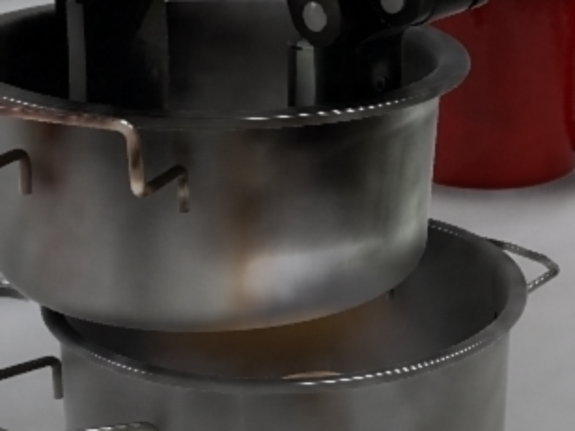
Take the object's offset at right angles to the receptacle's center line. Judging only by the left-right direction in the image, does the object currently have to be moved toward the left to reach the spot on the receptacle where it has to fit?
No
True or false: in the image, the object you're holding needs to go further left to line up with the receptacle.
False
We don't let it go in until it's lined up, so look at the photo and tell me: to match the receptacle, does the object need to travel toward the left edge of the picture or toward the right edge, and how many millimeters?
Toward the right edge, 15.0 mm
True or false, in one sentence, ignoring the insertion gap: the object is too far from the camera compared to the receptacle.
True, it is too far from the camera.
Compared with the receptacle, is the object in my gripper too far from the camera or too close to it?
It's too far from the camera.
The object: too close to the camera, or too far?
Too far
